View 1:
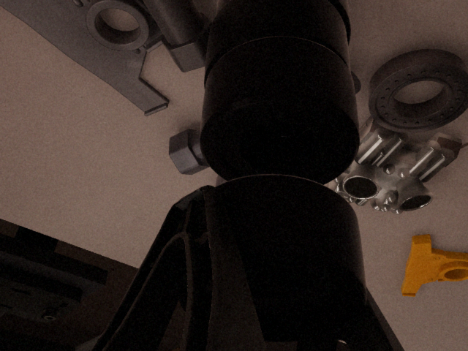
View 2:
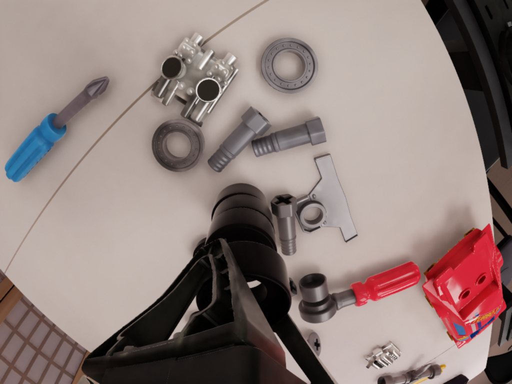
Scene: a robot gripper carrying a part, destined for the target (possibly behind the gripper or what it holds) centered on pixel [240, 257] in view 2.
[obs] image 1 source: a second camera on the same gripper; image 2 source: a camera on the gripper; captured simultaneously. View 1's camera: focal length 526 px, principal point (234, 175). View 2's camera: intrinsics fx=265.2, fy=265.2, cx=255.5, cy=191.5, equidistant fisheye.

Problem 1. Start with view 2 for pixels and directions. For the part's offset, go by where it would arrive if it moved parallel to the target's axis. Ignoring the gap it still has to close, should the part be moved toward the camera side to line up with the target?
No

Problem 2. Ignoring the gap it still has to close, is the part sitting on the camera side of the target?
Yes

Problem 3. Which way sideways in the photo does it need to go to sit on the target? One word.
left

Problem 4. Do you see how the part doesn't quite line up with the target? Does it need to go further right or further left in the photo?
It needs to go further left.

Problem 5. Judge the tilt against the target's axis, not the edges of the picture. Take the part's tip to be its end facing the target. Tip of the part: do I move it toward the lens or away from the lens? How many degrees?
Away from the lens, 4.8°

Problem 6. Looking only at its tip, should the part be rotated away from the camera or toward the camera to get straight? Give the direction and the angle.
Away from the camera, 4.8°

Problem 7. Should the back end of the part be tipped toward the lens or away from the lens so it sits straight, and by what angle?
Toward the lens, 4.8°
